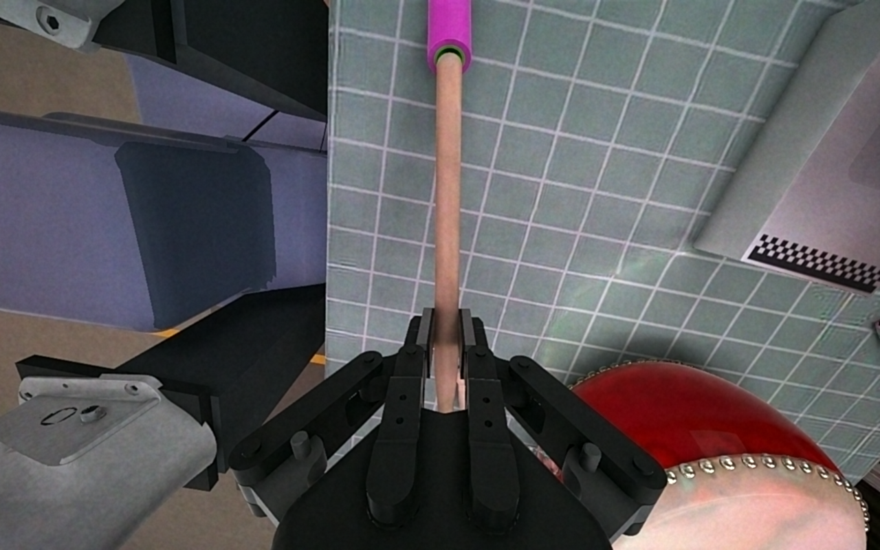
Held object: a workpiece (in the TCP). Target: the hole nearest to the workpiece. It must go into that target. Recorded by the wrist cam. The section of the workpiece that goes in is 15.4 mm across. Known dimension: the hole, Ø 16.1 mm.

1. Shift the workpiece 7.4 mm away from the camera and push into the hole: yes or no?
No. Swing the workpiece's tail end 10° towards the camera, pivoting on its leading end. Then make that move, and guide it straight in.

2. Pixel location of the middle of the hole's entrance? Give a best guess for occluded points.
(449, 60)

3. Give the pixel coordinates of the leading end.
(449, 59)

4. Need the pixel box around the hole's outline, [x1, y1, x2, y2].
[436, 48, 462, 71]

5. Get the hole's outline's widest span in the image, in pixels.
25

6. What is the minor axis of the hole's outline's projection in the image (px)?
23

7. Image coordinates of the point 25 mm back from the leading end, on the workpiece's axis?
(449, 101)

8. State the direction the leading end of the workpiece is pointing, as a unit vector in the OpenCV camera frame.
[0.01, -1.00, -0.03]

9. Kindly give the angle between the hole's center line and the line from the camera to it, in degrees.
43

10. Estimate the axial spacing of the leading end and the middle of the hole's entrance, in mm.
7.1

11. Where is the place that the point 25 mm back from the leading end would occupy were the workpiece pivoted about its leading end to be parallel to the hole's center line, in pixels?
(449, 95)

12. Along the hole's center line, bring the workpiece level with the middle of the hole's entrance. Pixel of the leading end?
(449, 48)
